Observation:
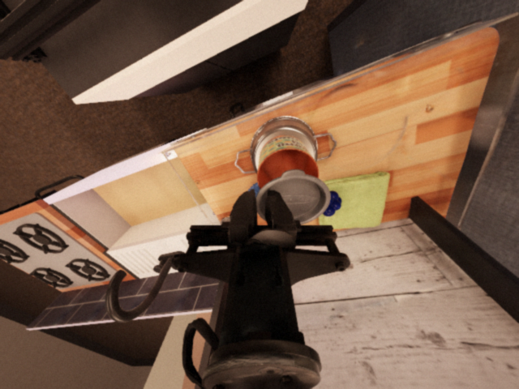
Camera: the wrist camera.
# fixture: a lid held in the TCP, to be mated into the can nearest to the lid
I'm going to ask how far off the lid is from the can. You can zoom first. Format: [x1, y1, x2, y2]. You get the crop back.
[230, 100, 360, 230]
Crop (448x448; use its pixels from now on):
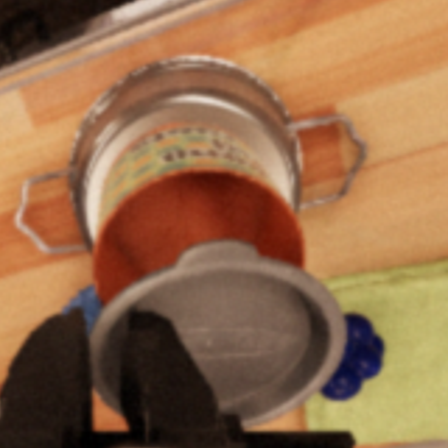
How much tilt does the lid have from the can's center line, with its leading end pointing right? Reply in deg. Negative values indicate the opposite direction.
-1
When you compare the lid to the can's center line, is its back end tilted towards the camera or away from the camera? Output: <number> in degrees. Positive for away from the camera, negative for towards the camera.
+11
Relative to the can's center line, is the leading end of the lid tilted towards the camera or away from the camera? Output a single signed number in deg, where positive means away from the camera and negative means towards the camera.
-11
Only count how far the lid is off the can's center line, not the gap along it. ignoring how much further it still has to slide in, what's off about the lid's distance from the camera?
it's too far
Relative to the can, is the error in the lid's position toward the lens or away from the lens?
Away from the lens
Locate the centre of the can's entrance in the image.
(197, 270)
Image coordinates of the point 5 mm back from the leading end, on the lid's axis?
(212, 356)
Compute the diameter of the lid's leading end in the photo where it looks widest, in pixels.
208
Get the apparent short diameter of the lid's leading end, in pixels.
141
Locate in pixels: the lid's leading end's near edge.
(196, 264)
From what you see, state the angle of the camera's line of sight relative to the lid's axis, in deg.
46
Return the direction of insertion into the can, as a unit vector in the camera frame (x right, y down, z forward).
[0.06, -0.55, 0.83]
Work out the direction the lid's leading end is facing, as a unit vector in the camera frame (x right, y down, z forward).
[-0.01, -0.69, 0.72]
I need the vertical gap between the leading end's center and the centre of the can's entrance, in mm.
28
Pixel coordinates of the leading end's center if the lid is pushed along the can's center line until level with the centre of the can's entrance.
(200, 289)
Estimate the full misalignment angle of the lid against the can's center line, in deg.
11
